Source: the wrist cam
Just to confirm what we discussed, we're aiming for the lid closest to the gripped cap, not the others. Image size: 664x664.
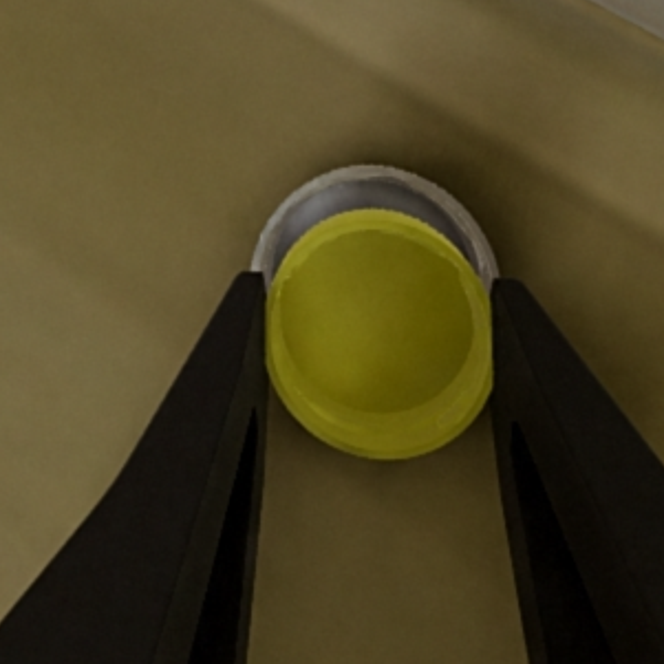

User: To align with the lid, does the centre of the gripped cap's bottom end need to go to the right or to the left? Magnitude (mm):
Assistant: 0 mm
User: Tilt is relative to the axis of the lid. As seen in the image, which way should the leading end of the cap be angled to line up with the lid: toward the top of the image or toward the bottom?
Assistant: bottom
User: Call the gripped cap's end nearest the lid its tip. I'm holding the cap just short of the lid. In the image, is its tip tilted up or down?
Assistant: Up
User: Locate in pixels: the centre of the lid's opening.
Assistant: [372, 292]
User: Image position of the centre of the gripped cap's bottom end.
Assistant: [374, 311]
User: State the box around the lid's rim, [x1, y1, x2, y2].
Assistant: [255, 173, 495, 417]
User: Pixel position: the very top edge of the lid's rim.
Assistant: [369, 172]
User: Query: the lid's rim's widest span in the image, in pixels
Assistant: 248 px
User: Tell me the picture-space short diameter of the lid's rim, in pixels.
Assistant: 234 px
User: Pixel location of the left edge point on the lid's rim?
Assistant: [255, 289]
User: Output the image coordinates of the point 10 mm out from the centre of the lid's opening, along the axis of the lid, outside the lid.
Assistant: [374, 308]
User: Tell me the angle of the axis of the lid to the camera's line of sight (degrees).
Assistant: 12°
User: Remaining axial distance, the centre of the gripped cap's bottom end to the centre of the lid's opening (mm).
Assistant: Can't tell exactly when looking along the axis: about 2 to 14 mm. A look from the side would help.
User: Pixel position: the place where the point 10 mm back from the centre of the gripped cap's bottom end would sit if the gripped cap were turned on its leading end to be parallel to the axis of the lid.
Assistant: [377, 331]
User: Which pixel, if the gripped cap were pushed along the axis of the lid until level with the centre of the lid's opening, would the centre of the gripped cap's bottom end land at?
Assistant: [371, 294]
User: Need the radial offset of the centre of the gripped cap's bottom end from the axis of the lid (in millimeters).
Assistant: 0 mm
